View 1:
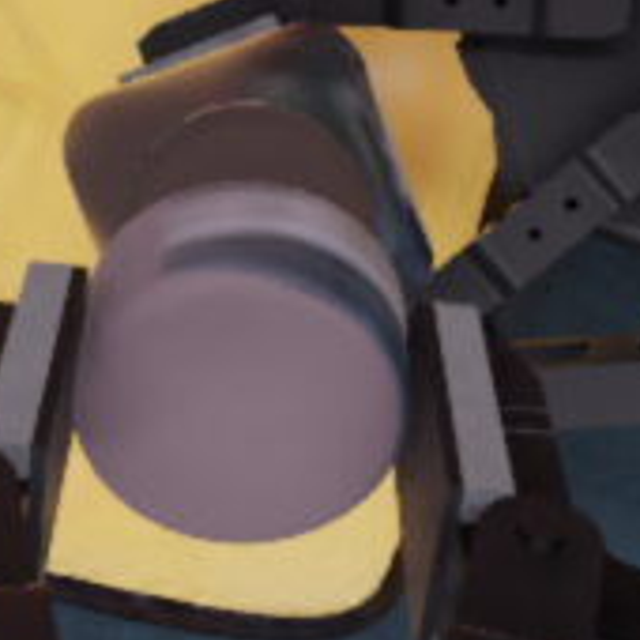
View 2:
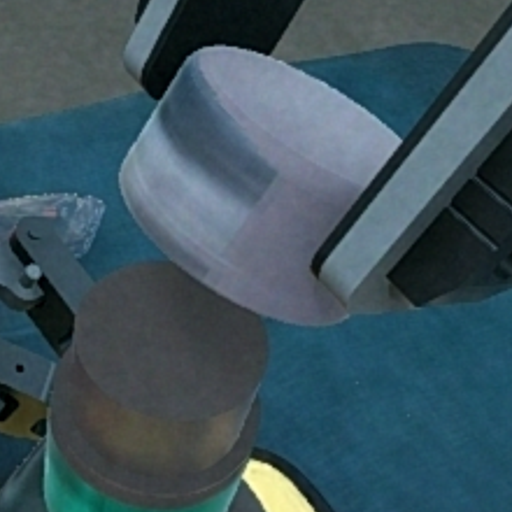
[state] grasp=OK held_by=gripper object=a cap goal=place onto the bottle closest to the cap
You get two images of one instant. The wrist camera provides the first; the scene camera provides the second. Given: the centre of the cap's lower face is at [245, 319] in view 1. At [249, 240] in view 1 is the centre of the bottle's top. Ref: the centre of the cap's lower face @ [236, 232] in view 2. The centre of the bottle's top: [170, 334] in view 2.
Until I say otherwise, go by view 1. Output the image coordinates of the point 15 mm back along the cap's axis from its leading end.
[241, 390]

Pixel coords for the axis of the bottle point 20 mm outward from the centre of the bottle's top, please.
[247, 252]

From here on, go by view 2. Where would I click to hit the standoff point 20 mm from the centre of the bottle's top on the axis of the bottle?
[191, 255]

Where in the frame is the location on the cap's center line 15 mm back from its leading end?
[294, 150]

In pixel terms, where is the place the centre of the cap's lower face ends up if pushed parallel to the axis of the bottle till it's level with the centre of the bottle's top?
[210, 314]

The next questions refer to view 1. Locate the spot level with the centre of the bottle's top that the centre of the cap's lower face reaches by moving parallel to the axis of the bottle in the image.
[247, 300]

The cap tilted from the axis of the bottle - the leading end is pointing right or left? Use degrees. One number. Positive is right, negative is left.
1

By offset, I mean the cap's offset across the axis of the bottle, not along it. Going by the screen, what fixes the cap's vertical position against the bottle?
Bring it higher

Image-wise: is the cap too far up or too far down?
Too far down

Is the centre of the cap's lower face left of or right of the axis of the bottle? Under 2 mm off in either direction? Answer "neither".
neither

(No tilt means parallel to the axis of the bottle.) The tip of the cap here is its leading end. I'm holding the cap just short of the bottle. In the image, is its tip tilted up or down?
Up

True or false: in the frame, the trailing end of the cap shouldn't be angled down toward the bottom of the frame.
True

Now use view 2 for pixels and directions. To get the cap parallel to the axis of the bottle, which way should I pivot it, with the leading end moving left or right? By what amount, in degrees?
16° right

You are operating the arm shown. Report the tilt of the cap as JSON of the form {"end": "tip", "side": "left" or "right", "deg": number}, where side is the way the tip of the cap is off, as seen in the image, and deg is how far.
{"end": "tip", "side": "left", "deg": 16}
